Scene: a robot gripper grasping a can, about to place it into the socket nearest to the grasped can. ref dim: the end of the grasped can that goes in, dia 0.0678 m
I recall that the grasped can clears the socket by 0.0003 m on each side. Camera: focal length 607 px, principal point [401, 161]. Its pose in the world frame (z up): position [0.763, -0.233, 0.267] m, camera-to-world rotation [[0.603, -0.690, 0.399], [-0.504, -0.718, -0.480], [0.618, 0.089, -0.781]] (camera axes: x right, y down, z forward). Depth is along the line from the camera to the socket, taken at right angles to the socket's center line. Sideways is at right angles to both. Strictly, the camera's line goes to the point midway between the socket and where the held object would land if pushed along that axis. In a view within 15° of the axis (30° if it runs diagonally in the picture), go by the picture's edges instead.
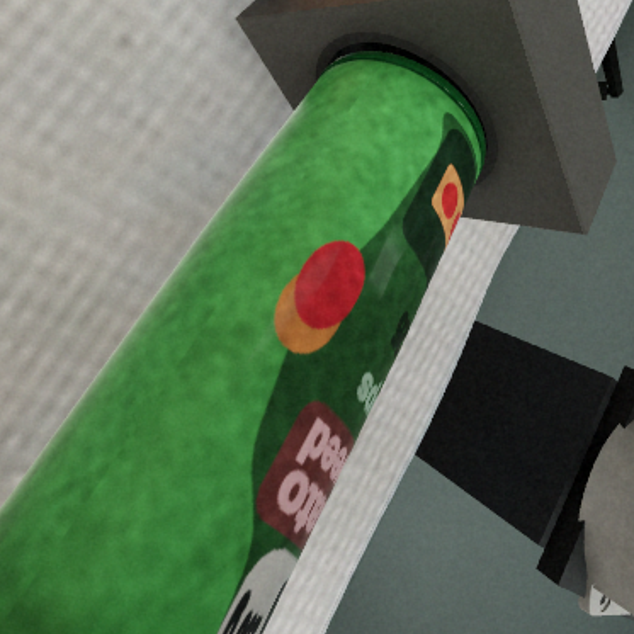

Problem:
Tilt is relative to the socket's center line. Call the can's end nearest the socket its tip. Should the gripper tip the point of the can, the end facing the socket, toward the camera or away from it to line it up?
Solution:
Toward the camera
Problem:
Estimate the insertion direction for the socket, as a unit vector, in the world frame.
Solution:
[0.98, 0.00, -0.20]
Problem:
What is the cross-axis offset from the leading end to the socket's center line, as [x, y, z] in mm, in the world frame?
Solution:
[-0.3, -0.1, -1.5]
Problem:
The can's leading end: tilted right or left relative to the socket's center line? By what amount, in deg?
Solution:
left, 3 deg
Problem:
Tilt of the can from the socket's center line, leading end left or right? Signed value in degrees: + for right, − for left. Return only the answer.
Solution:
-3
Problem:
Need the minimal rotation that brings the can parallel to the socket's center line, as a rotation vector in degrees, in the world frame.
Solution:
[0, -5, -1]
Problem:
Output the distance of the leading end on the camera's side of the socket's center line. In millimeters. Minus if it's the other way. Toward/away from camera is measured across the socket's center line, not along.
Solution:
+1.4
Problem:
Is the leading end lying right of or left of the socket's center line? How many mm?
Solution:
right, 0.7 mm
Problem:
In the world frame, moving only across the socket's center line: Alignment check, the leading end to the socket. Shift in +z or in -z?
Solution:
-z
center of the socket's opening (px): [402, 119]
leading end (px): [399, 126]
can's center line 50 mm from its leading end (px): [335, 231]
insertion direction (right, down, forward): [0.47, -0.69, 0.55]
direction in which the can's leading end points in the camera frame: [0.40, -0.70, 0.60]
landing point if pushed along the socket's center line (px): [405, 118]
